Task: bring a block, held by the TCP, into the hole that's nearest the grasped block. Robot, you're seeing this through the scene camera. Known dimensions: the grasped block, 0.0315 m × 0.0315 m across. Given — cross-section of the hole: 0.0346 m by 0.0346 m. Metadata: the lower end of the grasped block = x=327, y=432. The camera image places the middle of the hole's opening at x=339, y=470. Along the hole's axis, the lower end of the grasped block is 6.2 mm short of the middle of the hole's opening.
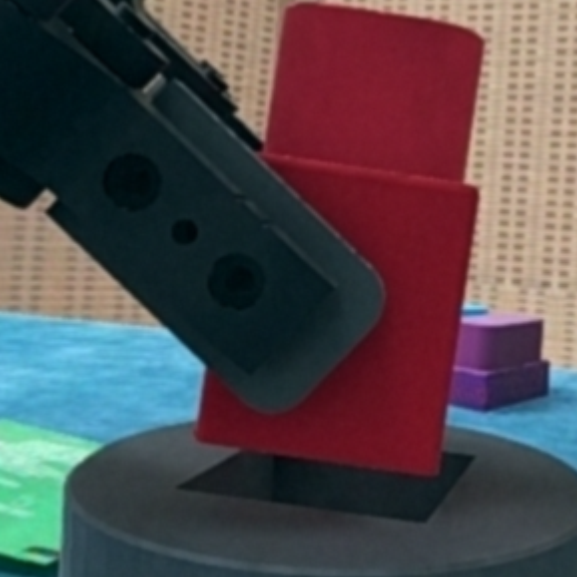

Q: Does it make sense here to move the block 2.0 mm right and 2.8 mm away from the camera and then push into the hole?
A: No. Tilt the block's tail end 5° left, pivoting on its bottom. Twist it 14° clockwise, as seen from its tail end. Then make that move, and push it straight in.
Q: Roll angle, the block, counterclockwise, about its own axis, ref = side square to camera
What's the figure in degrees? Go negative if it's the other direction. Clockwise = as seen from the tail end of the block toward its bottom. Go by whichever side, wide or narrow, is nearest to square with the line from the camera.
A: -4
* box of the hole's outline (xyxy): [173, 431, 476, 523]
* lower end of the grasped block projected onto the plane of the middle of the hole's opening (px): x=324, y=475
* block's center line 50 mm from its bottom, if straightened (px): x=346, y=82
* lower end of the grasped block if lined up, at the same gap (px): x=341, y=428
